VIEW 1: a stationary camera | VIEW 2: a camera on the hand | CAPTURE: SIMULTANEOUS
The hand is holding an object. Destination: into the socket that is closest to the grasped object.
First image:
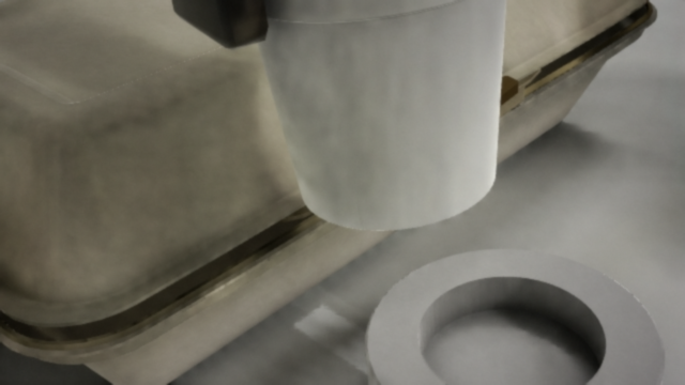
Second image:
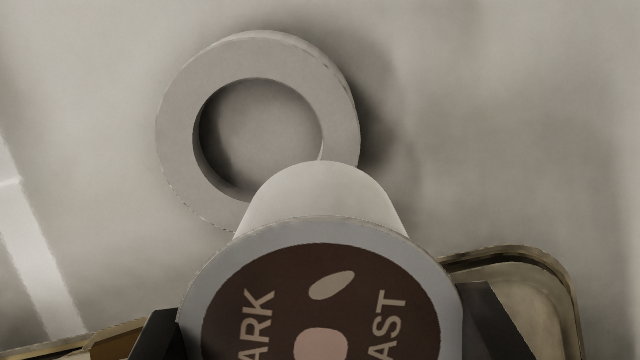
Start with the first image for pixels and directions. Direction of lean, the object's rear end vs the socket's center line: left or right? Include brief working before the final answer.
Leading end at (397, 179)
30 mm back along its center line: (379, 26)
If it were straight, that would be at (387, 30)
The difference has a component of 9.1 px left
At about 5.84 px/mm, that's 9.1 / 5.84 = 1.6 mm
Its rear end leans asin(1.6 / 30) = 3° that way, so its leading end points right
Final answer: Left
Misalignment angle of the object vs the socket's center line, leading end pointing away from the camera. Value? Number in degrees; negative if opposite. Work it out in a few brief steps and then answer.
If it were straight, the object would be seen about 58° from end-on
It's seen about 62° from end-on
Its rear end leans 62 - 58 = 4° farther from the camera, so its leading end points closer to the camera
Final answer: -4
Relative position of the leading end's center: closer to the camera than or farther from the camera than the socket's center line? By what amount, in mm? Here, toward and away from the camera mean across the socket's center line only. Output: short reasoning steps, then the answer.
The first image: leading end at (397, 179), socket at (509, 334)
The second image: leading end at (320, 229), socket at (257, 142)
Let g be the gap along the axis, d the offset away from the first image's camera, and s the offset to the right in the first image
s ≈ -21.8 mm
In the first image it looks 27.7 mm out along the axis: 0.74 g + 0.68 d + 0.05 s = 27.7
In the second image it looks 14.3 mm out along the axis: 0.28 g + 0.93 d - 0.23 s = 14.3
Solving: g = 41.1 mm, d = -2.4 mm
Final answer: 2.4 mm closer
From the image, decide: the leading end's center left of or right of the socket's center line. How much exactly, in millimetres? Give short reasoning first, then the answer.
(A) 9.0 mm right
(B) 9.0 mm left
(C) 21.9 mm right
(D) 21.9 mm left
Leading end at (397, 179), socket at (509, 334)
Gap along the axis ≈ 41.7 mm
Pushed straight in, it lands at (408, 342)
Its miss has a component of 102.1 px left
Scale that way ≈ 4.67 px/mm
Offset = 102.1 / 4.67 = 21.9 mm
Final answer: D
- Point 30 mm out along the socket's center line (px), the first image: (512, 220)
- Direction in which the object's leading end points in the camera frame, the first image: [0.13, 0.87, 0.47]
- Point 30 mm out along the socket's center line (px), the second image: (245, 173)
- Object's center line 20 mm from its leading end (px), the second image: (320, 274)
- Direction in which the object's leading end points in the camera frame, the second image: [0.00, -0.40, 0.92]
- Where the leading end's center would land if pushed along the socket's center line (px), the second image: (320, 175)
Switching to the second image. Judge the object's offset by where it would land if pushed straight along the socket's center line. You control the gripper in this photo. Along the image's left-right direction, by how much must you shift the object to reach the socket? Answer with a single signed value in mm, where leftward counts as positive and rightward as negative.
+20.8 mm
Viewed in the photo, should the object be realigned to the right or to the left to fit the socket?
Left
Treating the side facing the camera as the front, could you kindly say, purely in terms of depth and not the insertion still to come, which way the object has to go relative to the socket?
Toward the front
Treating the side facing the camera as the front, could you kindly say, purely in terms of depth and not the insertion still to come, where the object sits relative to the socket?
Behind it
